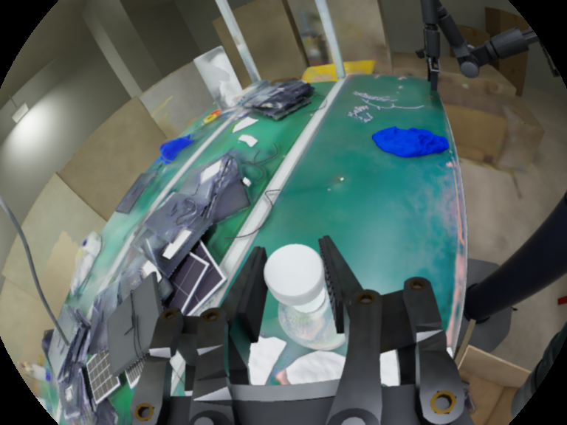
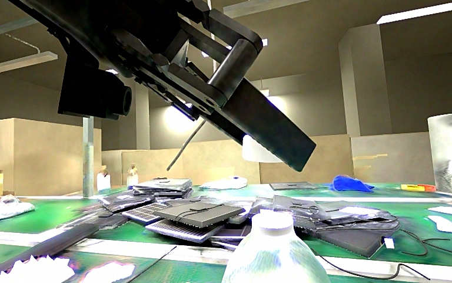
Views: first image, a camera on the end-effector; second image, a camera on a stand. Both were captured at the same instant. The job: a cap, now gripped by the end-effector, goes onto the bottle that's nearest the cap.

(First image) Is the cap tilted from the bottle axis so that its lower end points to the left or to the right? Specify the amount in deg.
Left, 8°

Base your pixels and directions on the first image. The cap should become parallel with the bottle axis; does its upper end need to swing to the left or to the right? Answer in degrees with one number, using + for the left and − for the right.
8

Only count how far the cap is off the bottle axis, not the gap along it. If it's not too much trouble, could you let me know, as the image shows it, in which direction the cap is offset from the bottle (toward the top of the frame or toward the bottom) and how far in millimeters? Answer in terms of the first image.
Toward the bottom of the frame, 2 mm
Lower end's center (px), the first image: [296, 279]
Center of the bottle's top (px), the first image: [307, 295]
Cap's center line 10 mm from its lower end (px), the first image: [294, 273]
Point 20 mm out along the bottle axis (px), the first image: [301, 288]
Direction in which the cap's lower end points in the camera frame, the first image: [0.17, 0.62, 0.76]
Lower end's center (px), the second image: [266, 158]
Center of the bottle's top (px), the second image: [271, 219]
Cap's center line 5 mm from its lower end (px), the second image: [266, 151]
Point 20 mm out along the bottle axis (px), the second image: [269, 192]
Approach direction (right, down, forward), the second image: [0.06, 1.00, -0.06]
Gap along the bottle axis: 0.046 m
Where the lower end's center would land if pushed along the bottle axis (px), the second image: [271, 221]
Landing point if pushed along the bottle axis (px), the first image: [310, 297]
